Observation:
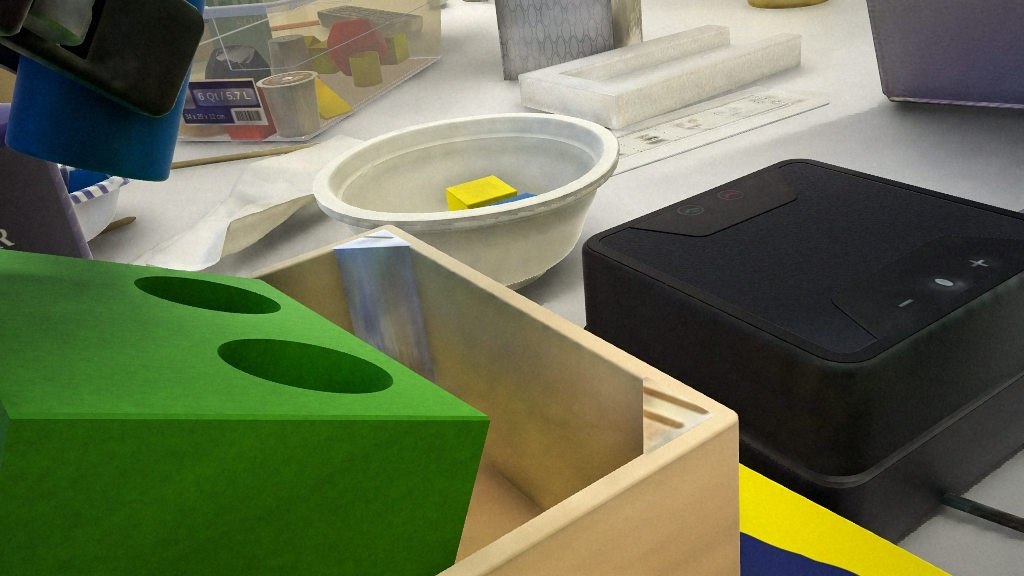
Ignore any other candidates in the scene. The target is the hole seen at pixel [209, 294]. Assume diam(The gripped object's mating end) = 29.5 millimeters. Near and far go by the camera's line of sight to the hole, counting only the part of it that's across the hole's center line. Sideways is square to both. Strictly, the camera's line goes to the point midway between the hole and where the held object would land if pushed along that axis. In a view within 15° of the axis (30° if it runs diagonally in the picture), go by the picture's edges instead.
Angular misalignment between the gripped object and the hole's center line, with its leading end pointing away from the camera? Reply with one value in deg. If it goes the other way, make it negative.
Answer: 0
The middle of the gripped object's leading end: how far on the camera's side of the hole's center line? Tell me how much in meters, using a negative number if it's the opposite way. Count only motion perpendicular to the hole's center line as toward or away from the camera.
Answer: 0.0011
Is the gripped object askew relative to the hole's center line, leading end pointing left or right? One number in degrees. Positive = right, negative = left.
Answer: -1
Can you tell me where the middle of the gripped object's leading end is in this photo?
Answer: x=89, y=164
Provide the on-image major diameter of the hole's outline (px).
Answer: 149
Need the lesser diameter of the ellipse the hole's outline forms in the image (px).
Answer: 28
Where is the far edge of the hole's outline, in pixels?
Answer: x=207, y=280
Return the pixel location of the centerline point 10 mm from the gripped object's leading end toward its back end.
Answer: x=99, y=114
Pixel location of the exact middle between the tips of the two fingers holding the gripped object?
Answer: x=122, y=59
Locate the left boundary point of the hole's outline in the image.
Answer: x=133, y=281
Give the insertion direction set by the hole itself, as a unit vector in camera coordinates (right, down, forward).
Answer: [-0.24, 0.96, 0.12]
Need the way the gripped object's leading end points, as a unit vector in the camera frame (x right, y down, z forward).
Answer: [-0.25, 0.96, 0.11]
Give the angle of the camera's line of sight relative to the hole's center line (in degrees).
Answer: 78
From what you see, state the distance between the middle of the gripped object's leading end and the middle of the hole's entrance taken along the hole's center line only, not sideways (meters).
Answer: 0.0221
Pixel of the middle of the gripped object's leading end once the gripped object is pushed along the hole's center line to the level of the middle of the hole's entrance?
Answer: x=69, y=272
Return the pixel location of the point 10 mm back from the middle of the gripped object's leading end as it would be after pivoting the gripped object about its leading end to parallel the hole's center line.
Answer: x=98, y=114
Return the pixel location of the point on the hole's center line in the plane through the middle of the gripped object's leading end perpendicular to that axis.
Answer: x=230, y=194
